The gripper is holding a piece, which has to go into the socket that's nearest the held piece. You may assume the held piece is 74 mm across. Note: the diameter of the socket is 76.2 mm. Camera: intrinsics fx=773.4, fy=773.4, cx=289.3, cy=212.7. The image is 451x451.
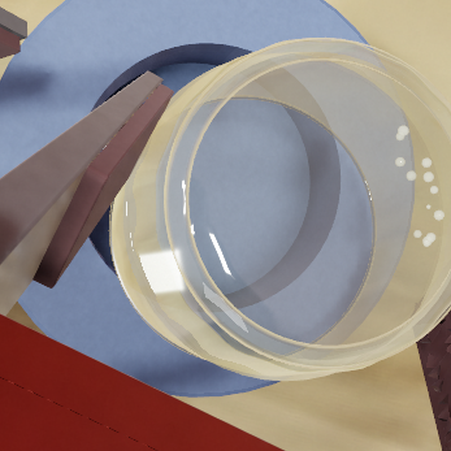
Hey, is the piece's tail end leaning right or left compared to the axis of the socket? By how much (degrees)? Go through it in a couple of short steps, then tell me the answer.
Leading end at [247, 228]
50 mm back along its center line: [288, 215]
If it were straight, that would be at [297, 235]
The difference has a component of 8.3 px left
At about 4.56 px/mm, that's 8.3 / 4.56 = 1.8 mm
Its tail end leans asin(1.8 / 50) = 2° that way, so its leading end points right
Answer: Left, 2 deg
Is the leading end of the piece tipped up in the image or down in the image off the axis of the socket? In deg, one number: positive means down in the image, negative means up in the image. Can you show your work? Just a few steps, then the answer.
Leading end at [247, 228]
50 mm back along its center line: [288, 215]
If it were straight, that would be at [297, 235]
The difference has a component of 20.4 px up in the image
At about 4.73 px/mm, that's 20.4 / 4.73 = 4.3 mm
Its tail end leans asin(4.3 / 50) = 5° that way, so its leading end points down in the image
Answer: +5
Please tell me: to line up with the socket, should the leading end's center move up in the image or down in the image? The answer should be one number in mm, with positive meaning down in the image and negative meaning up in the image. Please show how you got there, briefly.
Leading end at [247, 228], socket at [213, 178]
Gap along the axis ≈ 10.1 mm
Pushed straight in, it lands at [240, 227]
Its miss has a component of 49.5 px down in the image
Scale that way ≈ 3.51 px/mm
Offset = 49.5 / 3.51 = 14.1 mm
Answer: -14.1
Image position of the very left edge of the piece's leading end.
[108, 230]
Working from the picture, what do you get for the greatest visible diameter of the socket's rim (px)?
270 px
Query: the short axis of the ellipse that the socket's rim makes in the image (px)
264 px
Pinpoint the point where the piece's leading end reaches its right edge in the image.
[376, 227]
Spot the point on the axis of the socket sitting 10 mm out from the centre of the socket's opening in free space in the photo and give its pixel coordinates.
[219, 176]
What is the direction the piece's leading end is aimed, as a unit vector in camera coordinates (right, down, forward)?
[-0.23, 0.08, 0.97]
